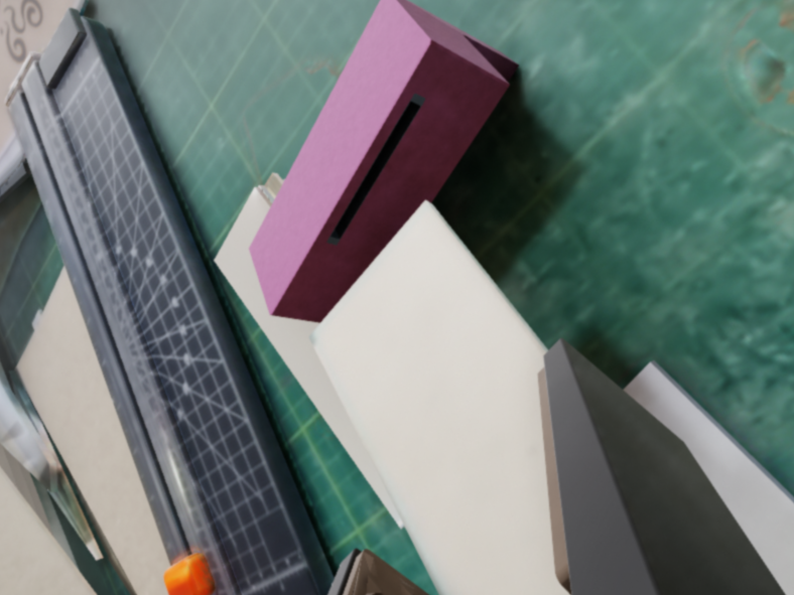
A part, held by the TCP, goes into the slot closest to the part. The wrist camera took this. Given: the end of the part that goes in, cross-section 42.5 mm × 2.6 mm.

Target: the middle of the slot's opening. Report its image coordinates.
(372, 174)

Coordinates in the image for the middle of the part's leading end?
(367, 271)

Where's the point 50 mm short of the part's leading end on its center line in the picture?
(477, 444)

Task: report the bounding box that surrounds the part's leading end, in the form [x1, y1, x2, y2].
[312, 196, 426, 338]

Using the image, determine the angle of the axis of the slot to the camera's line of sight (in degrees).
38°

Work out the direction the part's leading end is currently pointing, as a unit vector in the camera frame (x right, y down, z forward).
[-0.49, -0.65, 0.58]

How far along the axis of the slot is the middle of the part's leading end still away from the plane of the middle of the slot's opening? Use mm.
32.1 mm

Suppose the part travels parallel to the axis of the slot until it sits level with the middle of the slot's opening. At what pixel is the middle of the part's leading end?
(327, 189)

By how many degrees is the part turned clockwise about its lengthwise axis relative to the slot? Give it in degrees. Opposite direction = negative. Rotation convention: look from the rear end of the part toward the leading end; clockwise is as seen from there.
11

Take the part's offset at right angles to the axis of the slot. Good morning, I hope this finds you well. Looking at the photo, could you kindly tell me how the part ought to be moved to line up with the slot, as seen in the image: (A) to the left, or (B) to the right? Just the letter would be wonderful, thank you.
B

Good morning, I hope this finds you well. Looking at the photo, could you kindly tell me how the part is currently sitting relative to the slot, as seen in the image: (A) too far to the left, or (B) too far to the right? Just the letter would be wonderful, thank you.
A

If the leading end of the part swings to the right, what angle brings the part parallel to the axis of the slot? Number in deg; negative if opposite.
5

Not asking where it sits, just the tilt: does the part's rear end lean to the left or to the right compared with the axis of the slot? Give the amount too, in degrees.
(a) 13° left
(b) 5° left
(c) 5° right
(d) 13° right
c
